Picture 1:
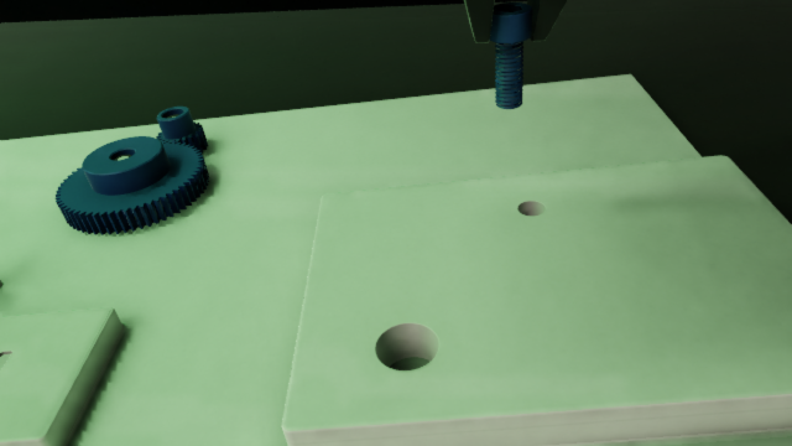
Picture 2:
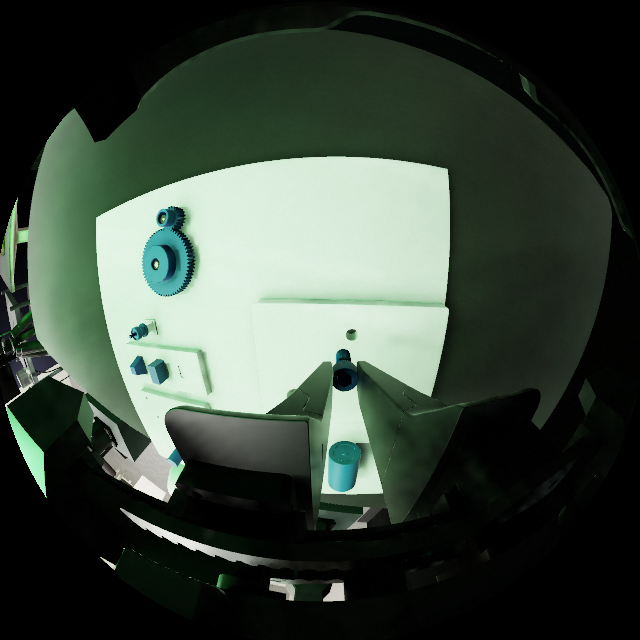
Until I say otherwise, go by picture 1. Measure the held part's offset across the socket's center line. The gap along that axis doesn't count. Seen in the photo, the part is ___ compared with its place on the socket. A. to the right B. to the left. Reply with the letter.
B
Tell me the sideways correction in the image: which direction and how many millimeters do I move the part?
Right, 7.5 mm
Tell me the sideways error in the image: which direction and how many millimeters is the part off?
Left, 7.5 mm
